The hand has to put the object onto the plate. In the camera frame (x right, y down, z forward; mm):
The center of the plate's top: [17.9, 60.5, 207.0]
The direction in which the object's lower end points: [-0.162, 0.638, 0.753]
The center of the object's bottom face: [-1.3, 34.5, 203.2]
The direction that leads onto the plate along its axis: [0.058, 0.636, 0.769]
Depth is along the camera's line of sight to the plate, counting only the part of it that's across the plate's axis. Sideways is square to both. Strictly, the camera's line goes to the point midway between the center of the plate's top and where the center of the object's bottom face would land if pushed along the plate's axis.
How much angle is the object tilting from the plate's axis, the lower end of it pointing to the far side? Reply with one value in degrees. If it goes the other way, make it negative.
0
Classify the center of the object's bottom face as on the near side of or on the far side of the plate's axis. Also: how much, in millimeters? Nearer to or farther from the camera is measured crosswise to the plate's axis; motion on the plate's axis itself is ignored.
18.1 mm to the far side
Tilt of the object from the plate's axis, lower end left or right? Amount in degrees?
13° left
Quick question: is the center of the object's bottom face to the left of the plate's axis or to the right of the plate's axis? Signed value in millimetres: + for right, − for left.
-17.5
